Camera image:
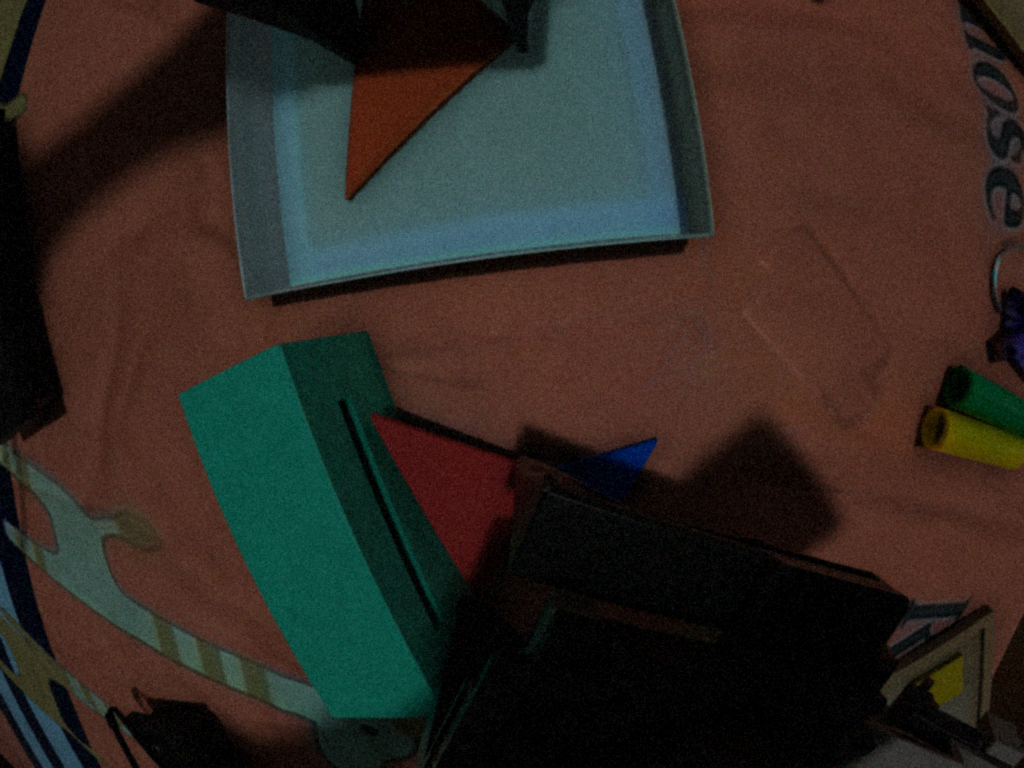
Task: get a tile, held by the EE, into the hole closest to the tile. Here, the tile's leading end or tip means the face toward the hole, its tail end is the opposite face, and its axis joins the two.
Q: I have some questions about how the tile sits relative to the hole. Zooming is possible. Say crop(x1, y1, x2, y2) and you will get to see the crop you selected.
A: crop(290, 360, 670, 740)
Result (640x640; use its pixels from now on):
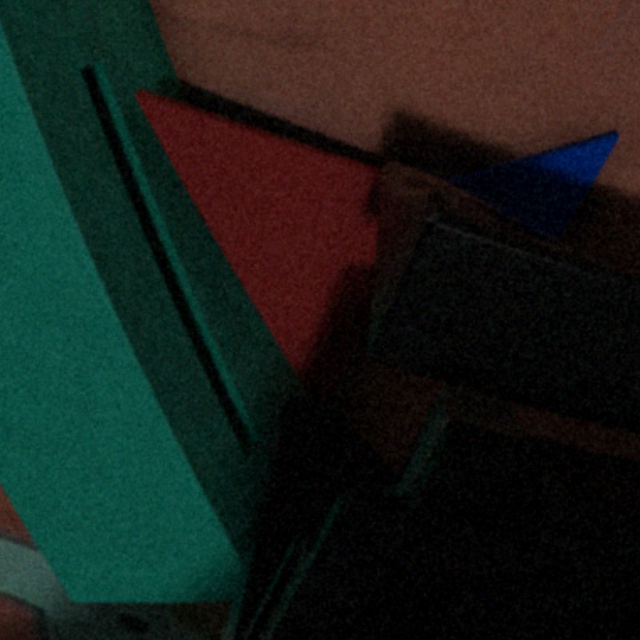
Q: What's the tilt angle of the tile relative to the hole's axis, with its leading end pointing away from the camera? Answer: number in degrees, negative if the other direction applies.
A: -9
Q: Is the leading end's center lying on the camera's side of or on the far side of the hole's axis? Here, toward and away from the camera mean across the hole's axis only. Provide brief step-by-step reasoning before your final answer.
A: Leading end at [233, 266], hole at [172, 271]
Gap along the axis ≈ 8.0 mm
Pushed straight in, it lands at [201, 273]
Its miss has a component of 27.3 px away from the camera
Scale that way ≈ 2.33 px/mm
Offset = 27.3 / 2.33 = 11.7 mm
So: Far side
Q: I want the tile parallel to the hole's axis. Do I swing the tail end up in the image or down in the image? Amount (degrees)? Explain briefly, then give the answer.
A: Leading end at [233, 266]
30 mm back along its center line: [362, 210]
If it were straight, that would be at [365, 232]
The difference has a component of 22.1 px up in the image
At about 4.92 px/mm, that's 22.1 / 4.92 = 4.5 mm
Its tail end leans asin(4.5 / 30) = 9° that way, so its leading end points down in the image
So: 9° down
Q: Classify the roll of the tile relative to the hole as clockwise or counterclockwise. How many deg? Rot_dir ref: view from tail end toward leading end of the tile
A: 9° counterclockwise
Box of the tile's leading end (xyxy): [134, 90, 321, 413]
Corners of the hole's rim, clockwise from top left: [79, 68], [101, 60], [260, 439], [248, 461]
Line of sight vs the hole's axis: 60°
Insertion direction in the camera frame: [-0.92, 0.31, 0.23]
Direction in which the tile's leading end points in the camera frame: [-0.91, 0.42, 0.04]
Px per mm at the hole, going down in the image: 4.9
